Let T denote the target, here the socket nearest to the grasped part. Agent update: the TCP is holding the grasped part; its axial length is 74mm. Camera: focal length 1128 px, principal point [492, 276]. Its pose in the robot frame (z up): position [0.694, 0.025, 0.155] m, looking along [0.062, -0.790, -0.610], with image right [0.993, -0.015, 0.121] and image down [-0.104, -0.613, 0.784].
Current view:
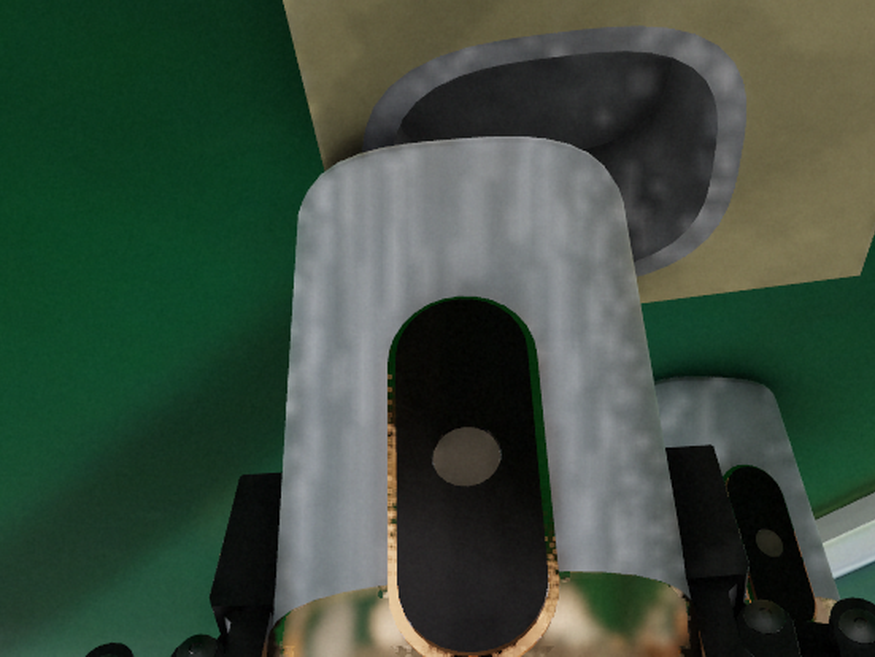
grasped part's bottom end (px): [464, 243]
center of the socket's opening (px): [556, 179]
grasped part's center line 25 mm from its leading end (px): [471, 380]
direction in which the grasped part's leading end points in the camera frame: [-0.06, -0.79, 0.61]
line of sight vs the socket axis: 48.2 degrees
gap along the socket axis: 6 mm
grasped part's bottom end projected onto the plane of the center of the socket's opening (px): [460, 213]
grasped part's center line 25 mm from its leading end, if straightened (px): [483, 378]
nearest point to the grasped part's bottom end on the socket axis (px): [562, 208]

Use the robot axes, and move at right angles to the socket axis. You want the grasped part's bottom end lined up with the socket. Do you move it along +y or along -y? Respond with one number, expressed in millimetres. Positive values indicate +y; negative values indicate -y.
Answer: 6

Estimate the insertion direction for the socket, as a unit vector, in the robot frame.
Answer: [0.00, 0.00, -1.00]

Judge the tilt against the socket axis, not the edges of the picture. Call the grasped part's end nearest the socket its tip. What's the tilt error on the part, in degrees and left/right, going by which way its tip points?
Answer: 3.6° right

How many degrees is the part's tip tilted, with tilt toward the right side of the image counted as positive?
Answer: 3.6°

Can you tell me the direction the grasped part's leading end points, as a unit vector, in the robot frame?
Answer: [0.06, 0.01, -1.00]

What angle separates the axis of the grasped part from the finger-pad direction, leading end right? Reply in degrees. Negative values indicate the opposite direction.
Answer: -0.9

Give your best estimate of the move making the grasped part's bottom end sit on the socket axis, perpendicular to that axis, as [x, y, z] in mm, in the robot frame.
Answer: [15.2, 5.9, 0.0]

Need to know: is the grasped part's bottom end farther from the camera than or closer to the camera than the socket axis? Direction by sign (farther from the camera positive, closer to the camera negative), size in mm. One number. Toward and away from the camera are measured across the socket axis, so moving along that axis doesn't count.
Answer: 4
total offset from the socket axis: 16 mm
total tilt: 3.6 degrees
